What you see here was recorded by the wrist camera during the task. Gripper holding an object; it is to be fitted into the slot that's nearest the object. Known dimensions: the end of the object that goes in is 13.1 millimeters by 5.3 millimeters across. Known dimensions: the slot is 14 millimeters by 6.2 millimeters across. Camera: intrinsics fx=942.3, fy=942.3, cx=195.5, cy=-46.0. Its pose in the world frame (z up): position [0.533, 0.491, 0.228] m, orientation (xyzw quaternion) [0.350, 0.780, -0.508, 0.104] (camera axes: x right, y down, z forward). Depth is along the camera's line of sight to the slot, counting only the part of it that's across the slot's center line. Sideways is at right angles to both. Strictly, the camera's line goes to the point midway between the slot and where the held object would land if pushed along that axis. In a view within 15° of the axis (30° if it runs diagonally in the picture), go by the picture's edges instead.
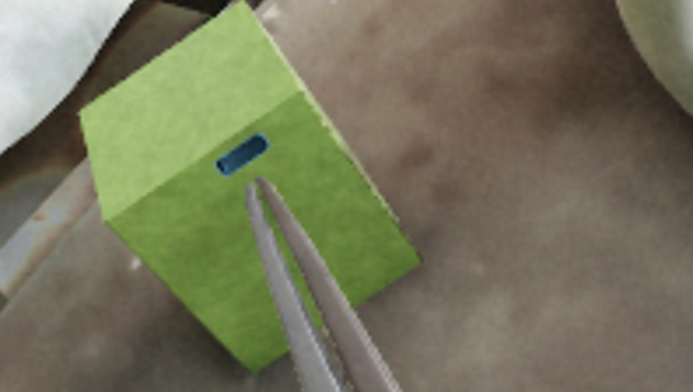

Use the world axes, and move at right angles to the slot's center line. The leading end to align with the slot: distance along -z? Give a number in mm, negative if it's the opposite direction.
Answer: -2

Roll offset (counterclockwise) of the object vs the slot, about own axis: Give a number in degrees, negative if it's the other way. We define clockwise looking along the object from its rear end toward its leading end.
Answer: 2

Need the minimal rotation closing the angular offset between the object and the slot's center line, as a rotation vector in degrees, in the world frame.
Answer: [4, -1, 1]

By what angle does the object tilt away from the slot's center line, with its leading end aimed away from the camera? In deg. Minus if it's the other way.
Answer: -4

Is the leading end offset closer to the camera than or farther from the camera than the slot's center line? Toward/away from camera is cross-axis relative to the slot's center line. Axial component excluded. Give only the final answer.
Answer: farther

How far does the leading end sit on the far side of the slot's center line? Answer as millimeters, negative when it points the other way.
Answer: 2

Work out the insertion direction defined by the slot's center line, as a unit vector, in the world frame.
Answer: [-0.26, -0.97, 0.00]

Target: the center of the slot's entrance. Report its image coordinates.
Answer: (242, 155)

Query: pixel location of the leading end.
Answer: (254, 182)

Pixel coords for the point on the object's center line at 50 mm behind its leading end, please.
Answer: (329, 344)

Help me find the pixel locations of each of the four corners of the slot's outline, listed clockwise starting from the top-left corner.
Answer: (214, 162), (258, 132), (270, 147), (226, 177)

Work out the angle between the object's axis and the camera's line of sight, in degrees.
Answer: 46°

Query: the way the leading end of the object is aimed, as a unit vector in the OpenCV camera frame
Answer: [-0.26, -0.46, 0.85]

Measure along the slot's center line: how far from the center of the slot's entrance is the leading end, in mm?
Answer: 9 mm

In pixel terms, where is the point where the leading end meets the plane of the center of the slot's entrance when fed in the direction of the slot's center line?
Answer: (243, 161)

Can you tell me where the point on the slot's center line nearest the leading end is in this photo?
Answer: (252, 176)
